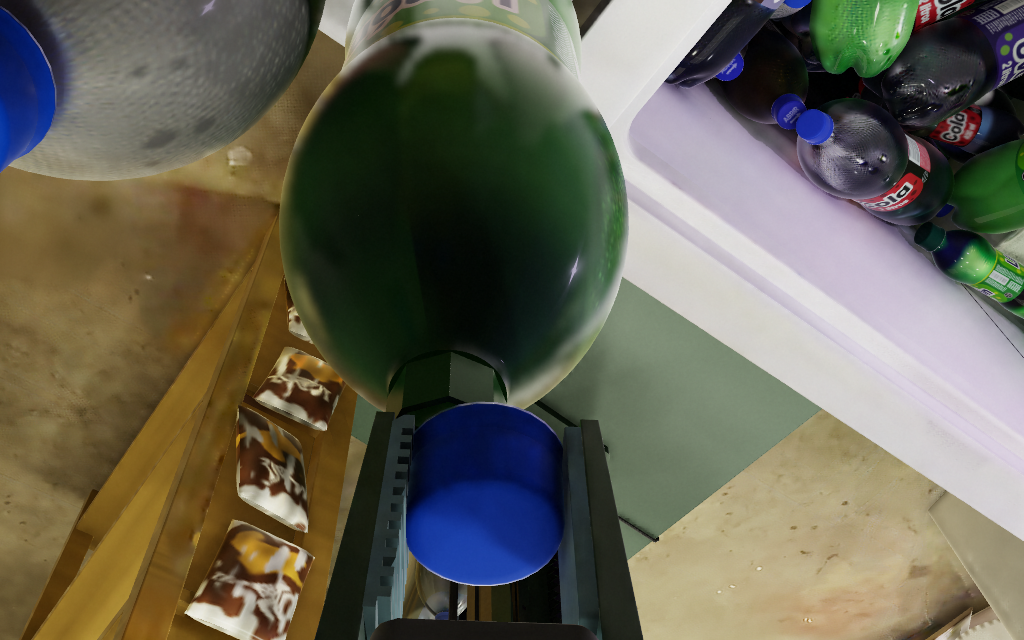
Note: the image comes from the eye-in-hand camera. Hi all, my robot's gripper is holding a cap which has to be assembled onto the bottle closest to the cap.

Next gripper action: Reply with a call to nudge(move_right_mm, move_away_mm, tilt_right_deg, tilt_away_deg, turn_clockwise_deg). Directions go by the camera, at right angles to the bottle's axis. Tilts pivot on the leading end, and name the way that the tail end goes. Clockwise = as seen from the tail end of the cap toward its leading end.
nudge(-7.9, 0.6, 1, -1, 0)
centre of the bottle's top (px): (445, 446)
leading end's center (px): (485, 464)
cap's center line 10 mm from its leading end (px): (484, 501)
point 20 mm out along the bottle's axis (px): (441, 518)
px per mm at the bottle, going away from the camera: 3.8
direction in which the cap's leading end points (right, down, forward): [-0.01, -0.56, 0.83]
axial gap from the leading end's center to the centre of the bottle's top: 5.9 mm
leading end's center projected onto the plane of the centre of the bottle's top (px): (485, 445)
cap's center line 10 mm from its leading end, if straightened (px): (485, 500)
